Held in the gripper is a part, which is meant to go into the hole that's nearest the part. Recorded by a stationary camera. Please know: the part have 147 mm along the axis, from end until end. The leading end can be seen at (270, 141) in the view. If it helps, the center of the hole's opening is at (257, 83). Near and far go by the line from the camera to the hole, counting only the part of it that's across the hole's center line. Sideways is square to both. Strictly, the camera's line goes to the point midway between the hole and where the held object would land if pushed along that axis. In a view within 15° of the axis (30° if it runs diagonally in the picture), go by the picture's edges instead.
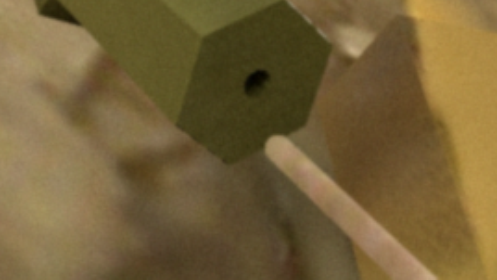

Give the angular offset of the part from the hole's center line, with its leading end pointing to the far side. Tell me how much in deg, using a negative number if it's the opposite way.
-5
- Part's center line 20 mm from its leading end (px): (355, 222)
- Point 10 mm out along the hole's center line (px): (292, 114)
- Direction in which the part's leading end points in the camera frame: [-0.56, -0.40, 0.73]
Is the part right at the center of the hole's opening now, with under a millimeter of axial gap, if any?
No
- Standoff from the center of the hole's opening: 0.9 cm
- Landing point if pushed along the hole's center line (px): (241, 113)
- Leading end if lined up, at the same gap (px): (287, 110)
